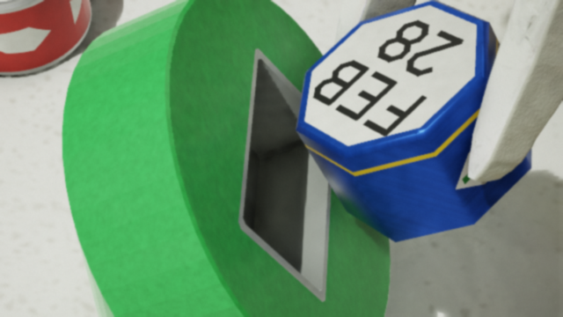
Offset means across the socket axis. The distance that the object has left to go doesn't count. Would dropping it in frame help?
Yes
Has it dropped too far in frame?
No
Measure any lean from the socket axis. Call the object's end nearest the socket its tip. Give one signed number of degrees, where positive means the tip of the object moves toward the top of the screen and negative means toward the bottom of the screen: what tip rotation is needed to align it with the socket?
-5
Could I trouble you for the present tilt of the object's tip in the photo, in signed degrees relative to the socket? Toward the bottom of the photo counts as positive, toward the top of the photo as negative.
-5°
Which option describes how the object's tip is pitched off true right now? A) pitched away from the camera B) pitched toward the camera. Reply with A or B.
B
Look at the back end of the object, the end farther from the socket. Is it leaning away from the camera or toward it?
Away
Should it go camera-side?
Yes.
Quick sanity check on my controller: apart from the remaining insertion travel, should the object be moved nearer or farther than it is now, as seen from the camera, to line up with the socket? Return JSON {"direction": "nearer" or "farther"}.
{"direction": "nearer"}
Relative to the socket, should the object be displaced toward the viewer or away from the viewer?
Toward the viewer
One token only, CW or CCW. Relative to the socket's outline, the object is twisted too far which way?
CW
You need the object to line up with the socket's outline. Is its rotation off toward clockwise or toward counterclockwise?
It's off toward clockwise.
